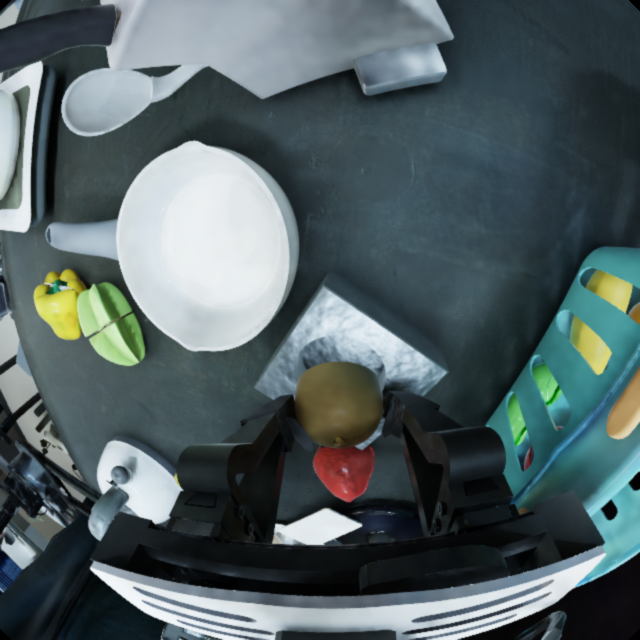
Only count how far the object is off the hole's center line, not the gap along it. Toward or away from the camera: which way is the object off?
Away from the camera

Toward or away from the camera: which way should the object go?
Toward the camera

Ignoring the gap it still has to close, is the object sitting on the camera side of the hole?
No

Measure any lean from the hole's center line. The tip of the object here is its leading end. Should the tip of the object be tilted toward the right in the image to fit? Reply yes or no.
yes

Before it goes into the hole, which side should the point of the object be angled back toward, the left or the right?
It should be angled back toward the right.

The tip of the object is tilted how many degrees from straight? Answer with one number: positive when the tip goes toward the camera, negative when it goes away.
+15°

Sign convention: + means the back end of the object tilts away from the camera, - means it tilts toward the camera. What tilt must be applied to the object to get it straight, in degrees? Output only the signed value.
-15

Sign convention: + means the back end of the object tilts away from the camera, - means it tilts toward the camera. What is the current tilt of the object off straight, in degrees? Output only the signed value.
+15
